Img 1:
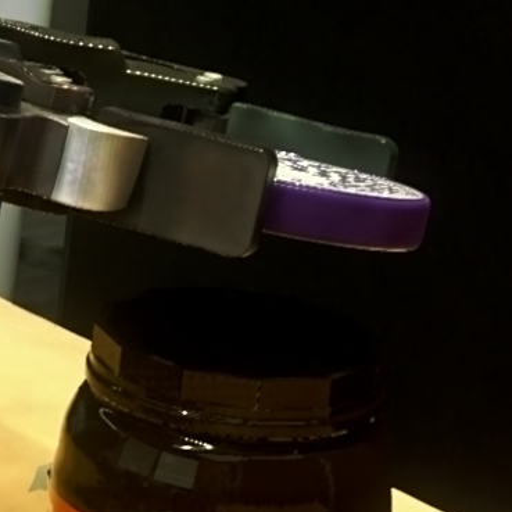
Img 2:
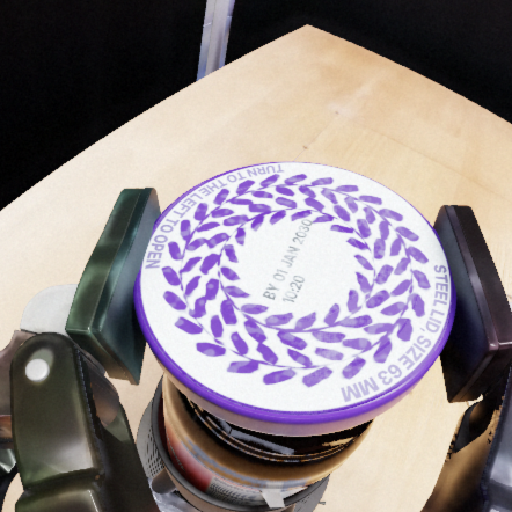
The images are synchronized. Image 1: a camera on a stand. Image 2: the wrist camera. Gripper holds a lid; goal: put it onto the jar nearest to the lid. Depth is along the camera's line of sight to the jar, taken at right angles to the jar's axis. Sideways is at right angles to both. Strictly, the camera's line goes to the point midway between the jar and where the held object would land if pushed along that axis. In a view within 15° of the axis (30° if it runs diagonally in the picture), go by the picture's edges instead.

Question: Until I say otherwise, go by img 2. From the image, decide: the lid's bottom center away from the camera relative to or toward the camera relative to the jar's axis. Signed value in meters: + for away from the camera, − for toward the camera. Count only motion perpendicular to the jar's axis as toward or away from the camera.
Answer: -0.0027
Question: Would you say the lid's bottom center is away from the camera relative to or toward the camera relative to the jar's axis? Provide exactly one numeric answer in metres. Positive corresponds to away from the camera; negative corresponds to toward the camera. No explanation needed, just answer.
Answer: -0.0027
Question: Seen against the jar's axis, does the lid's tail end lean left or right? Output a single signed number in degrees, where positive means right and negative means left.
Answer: -11
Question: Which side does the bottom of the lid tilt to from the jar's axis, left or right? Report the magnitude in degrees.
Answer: 11° right
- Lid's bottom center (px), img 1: (262, 212)
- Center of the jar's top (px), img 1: (240, 332)
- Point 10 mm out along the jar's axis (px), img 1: (246, 285)
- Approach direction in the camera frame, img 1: [-0.12, 0.94, 0.31]
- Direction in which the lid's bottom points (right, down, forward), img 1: [-0.21, 0.97, 0.14]
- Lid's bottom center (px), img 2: (294, 288)
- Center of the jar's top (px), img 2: (294, 339)
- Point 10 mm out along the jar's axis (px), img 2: (304, 321)
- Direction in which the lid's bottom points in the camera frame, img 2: [-0.03, 0.71, 0.71]
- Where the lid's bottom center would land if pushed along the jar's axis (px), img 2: (272, 339)
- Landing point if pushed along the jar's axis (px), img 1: (248, 324)
